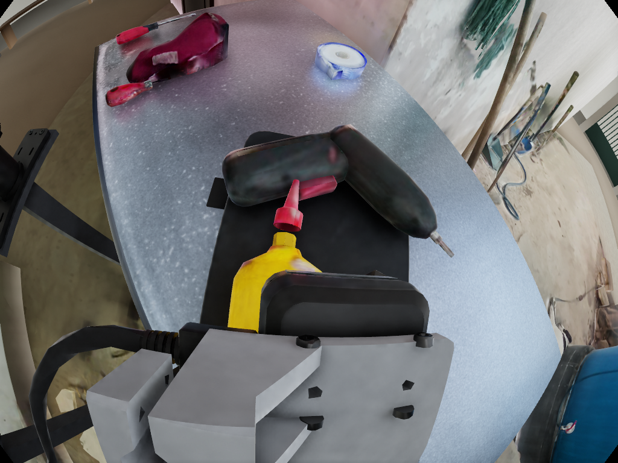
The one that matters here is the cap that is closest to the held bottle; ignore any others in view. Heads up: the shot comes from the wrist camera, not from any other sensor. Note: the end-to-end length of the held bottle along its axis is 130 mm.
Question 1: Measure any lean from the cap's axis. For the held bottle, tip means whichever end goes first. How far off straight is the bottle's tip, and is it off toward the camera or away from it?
7°, away from the camera
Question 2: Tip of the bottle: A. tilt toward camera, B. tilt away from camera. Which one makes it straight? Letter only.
A
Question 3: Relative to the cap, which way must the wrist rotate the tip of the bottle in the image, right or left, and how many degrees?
Right, 4 degrees
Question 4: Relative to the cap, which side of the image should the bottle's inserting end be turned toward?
Right
